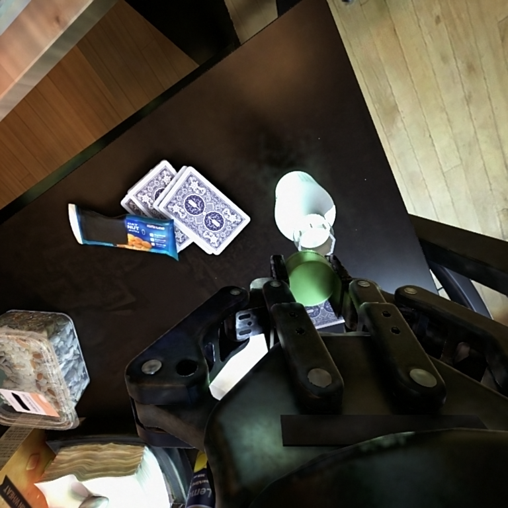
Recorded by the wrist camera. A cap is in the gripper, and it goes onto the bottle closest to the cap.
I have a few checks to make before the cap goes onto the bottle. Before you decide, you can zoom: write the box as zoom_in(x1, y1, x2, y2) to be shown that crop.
zoom_in(250, 210, 380, 340)
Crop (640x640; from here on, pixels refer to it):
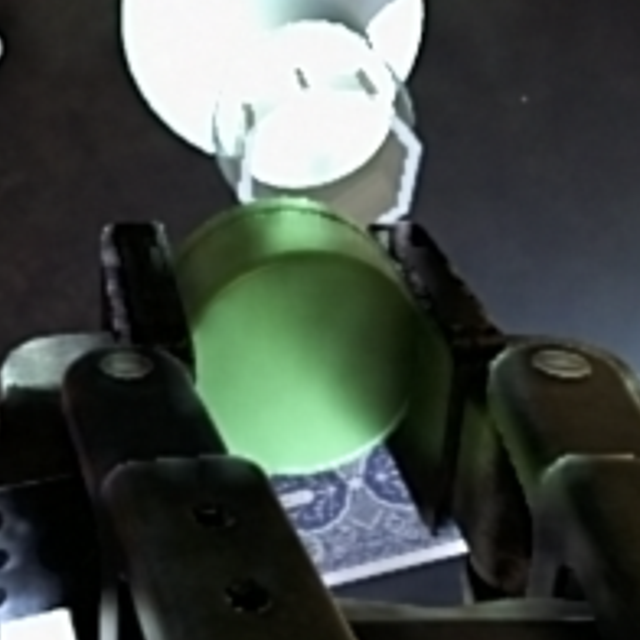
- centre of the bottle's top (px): (328, 171)
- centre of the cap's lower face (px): (273, 305)
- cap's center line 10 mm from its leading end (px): (289, 344)
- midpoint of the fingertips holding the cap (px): (258, 293)
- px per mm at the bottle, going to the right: 8.5
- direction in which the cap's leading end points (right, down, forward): [0.00, -0.37, 0.93]
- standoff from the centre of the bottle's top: 12 mm
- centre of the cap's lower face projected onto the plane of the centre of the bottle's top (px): (263, 262)
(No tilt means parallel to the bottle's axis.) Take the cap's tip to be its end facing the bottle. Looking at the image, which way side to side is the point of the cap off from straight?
Left
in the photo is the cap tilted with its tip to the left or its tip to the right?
left
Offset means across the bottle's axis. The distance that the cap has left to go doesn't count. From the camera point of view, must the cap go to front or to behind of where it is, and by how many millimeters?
To front, 10 mm
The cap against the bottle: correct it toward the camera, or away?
toward the camera
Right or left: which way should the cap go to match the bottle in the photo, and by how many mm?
Right, 11 mm
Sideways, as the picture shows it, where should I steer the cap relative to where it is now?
Further right
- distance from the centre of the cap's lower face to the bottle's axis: 14 mm
